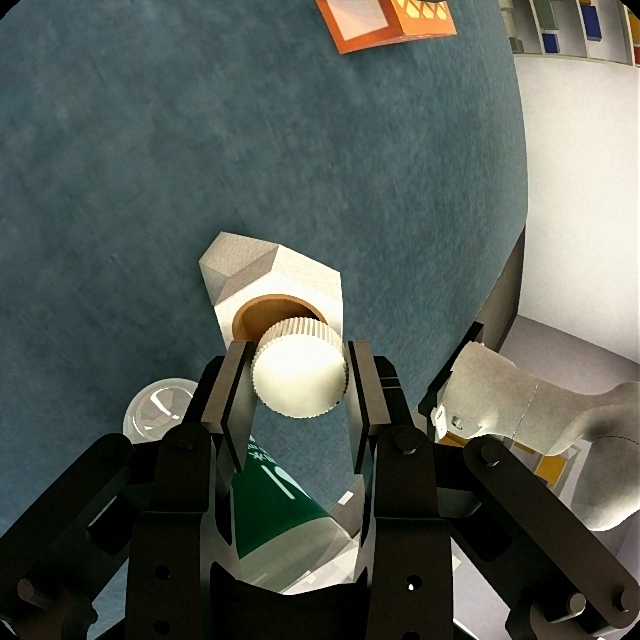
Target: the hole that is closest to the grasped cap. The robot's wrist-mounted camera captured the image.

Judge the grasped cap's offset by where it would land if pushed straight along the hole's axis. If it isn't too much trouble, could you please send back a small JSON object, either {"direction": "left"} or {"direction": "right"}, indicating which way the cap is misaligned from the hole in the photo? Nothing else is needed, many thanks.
{"direction": "right"}
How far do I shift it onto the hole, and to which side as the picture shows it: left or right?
8.6 mm to the left
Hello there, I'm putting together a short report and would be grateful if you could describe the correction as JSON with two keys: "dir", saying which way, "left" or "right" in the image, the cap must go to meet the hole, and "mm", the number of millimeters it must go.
{"dir": "left", "mm": 8.6}
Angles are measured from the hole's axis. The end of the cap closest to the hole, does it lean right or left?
It leans right.
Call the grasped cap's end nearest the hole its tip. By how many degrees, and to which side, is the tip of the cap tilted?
2° to the right
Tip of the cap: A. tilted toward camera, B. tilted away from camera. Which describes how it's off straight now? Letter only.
B
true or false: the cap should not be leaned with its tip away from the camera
true
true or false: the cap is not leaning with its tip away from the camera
false
